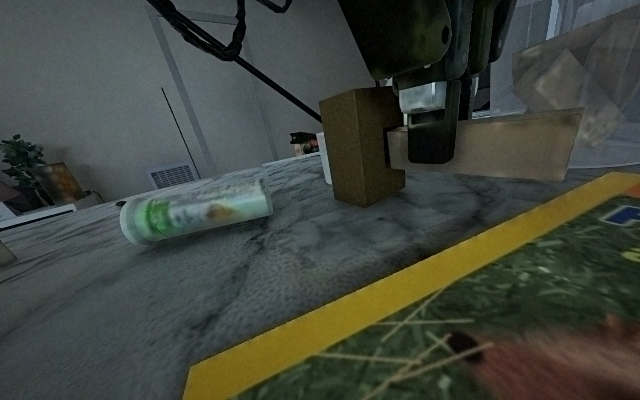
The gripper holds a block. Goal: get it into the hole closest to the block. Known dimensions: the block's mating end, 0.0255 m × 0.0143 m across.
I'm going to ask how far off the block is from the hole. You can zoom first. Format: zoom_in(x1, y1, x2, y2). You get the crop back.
zoom_in(260, 0, 590, 330)
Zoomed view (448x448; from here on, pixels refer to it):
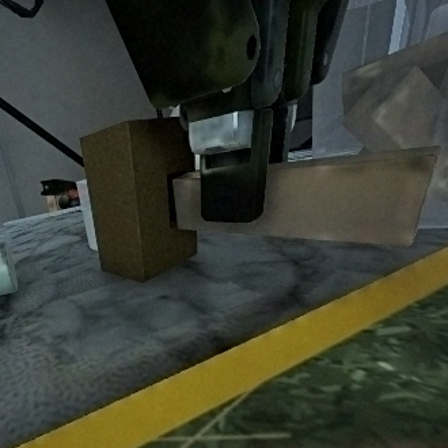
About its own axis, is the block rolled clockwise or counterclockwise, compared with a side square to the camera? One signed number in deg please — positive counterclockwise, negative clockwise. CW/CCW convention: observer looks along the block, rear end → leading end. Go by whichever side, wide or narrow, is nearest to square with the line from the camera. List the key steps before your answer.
Across its leading end, its midline runs from (179, 175) to (185, 225)
Square to the camera, that would run from (184, 174) to (180, 226)
So it's rolled about 18° counterclockwise
So: 18
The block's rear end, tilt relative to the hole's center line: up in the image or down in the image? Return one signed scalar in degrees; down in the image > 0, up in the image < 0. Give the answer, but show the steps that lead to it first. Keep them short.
Leading end at (182, 201)
50 mm back along its center line: (310, 198)
If it were straight, that would be at (309, 197)
The difference has a component of 1.1 px down in the image
At about 3.0 px/mm, that's 1.1 / 3.0 = 0.4 mm
Its rear end leans asin(0.4 / 50) = 0° that way
So: 0
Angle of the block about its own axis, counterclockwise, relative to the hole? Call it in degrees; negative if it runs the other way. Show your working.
Across its leading end, its midline runs from (179, 175) to (185, 225)
Matched to the hole, that would run from (181, 174) to (183, 226)
So it's rolled about 7° counterclockwise
So: 7
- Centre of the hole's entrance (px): (178, 199)
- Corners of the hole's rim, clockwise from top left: (166, 174), (186, 169), (188, 222), (170, 229)
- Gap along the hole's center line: 1.5 mm
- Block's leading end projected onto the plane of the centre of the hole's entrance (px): (179, 201)
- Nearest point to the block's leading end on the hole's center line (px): (180, 199)
